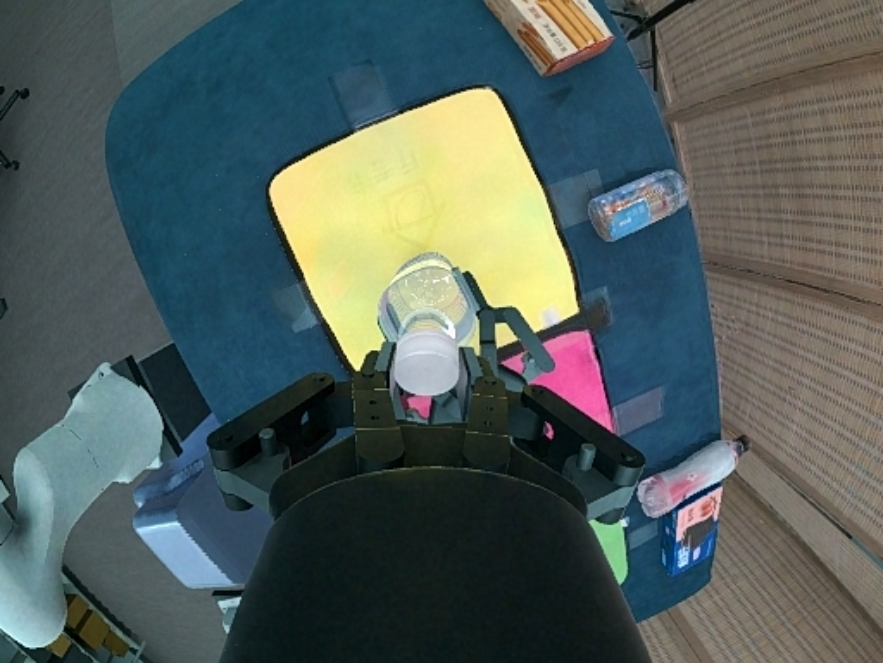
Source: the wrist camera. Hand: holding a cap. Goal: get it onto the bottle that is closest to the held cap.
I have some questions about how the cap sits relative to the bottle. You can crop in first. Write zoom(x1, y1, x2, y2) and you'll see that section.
zoom(330, 270, 510, 450)
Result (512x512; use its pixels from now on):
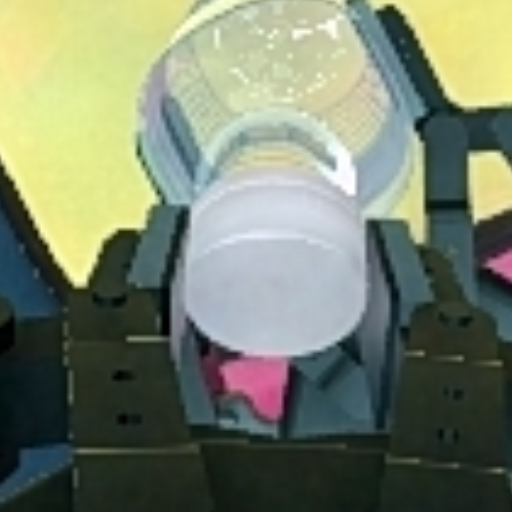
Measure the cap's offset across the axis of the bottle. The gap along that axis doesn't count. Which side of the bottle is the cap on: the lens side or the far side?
the far side
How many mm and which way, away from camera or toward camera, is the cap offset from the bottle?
2 mm away from the camera.
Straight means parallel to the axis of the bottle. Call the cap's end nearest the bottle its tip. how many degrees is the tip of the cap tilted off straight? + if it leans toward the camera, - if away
+25.5°
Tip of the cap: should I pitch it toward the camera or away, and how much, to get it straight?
Away, 25.5°
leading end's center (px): (276, 231)
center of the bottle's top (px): (274, 208)
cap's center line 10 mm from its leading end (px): (275, 272)
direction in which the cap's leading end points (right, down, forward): [-0.01, -0.66, 0.75]
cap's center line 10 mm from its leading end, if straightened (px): (276, 250)
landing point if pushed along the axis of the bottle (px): (276, 218)
